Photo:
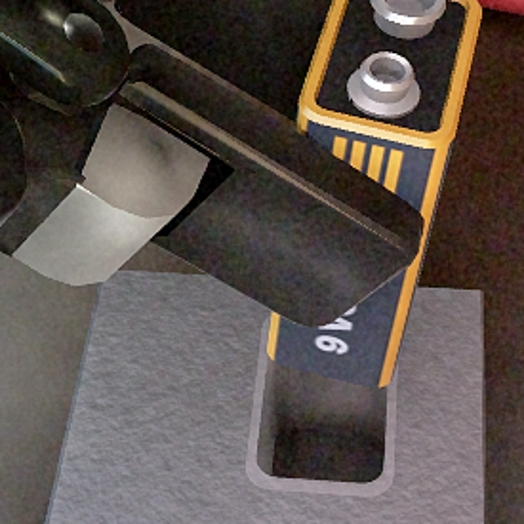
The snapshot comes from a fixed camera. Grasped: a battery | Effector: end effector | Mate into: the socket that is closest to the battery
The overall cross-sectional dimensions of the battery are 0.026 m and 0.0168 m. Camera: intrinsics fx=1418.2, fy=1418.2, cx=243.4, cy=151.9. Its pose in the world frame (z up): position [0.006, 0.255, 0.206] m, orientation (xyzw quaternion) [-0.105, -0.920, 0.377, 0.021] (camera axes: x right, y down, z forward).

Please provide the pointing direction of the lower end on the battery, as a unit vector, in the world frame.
[0.10, -0.04, -0.99]

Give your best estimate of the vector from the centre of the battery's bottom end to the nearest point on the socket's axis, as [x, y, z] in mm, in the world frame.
[2.7, -0.7, 0.0]

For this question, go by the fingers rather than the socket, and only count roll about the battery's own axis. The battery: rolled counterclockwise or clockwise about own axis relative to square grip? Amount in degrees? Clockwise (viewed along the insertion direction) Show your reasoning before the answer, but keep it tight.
Across its lower end, its midline runs from (284, 285) to (407, 316)
Square in the fingers, that would run from (283, 289) to (408, 313)
So it's rolled about 4° clockwise
Answer: Clockwise, 4°

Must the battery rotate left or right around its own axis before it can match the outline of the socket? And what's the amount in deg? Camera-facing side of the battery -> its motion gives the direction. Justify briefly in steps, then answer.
Across its lower end, its midline runs from (284, 285) to (407, 316)
Matched to the socket, that would run from (282, 293) to (408, 309)
So it's rolled about 9° left
Answer: Right, 9°

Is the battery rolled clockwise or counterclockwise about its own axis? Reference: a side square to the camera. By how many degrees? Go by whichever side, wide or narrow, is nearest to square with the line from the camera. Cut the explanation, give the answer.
Clockwise, 3°

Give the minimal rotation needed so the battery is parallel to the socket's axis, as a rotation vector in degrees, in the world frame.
[2, 6, 0]

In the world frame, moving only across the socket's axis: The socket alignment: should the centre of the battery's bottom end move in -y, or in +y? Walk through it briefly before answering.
Move right ≈ -2.8 mm, along [-0.97, 0.26, 0.00]
Move away from the camera ≈ -0.1 mm, along [-0.26, -0.97, 0.00]
y: -2.8 × 0.26 + -0.1 × -0.97 = -0.6 mm
Answer: -y

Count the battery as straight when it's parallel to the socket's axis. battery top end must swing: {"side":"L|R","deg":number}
{"side":"L","deg":6}

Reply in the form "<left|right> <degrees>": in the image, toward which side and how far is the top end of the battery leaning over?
right 6
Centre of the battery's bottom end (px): (345, 301)
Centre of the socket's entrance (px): (324, 398)
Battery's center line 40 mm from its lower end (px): (388, 83)
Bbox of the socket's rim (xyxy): [253, 319, 390, 484]
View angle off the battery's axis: 38°
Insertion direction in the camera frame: [0.04, 0.70, 0.72]
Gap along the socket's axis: 22.4 mm
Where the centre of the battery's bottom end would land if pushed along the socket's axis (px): (344, 398)
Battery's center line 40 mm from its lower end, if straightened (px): (349, 79)
